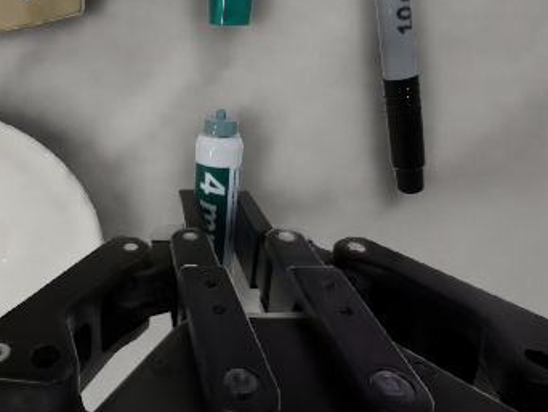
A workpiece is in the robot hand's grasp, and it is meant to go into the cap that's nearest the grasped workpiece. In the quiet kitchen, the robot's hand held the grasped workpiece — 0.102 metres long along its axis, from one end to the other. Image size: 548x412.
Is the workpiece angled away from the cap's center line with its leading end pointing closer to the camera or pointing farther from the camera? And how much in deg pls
1° farther

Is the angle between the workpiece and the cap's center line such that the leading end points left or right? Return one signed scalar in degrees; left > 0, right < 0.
0

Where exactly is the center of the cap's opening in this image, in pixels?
(228, 25)

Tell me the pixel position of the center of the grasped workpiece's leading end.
(221, 108)

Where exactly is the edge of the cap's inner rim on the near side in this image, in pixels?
(228, 25)

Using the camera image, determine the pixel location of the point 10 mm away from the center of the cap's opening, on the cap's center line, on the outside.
(227, 53)

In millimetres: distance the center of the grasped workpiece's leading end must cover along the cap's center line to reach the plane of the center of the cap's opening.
29.5 mm

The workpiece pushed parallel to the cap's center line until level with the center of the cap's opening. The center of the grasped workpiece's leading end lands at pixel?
(226, 25)

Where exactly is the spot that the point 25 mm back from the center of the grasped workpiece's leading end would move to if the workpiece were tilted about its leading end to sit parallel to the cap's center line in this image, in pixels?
(217, 172)
